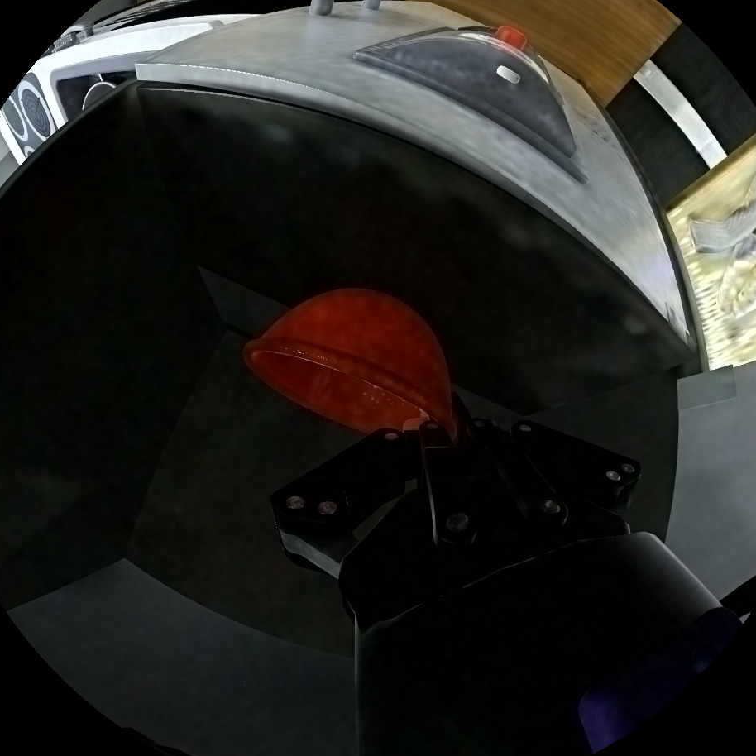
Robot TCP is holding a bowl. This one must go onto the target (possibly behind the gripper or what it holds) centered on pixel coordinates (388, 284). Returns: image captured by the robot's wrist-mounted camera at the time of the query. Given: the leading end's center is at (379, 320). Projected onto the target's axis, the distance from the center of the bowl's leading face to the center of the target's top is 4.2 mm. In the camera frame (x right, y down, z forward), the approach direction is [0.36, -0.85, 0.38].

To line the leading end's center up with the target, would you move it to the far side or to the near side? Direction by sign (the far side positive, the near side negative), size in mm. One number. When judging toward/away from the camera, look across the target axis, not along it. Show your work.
Leading end at (379, 320), target at (388, 284)
Gap along the axis ≈ 4.2 mm
Pushed straight on, it lands at (381, 314)
Its miss has a component of 29.6 px to the far side
Scale that way ≈ 1.03 px/mm
Offset = 29.6 / 1.03 = 28.7 mm
=> -28.7
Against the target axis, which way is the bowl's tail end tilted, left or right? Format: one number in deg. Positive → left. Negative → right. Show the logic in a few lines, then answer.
Leading end at (379, 320)
50 mm back along its center line: (345, 403)
If it were straight, that would be at (342, 402)
The difference has a component of 2.4 px right
At about 2.03 px/mm, that's 2.4 / 2.03 = 1.2 mm
Its tail end leans asin(1.2 / 50) = 1° that way, so its leading end points left
=> -1
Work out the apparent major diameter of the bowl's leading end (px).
106 px
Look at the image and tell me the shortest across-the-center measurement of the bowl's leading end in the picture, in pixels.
51 px
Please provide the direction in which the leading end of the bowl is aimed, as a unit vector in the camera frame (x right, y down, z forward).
[0.34, -0.86, 0.38]
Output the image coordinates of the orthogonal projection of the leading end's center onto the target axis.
(385, 291)
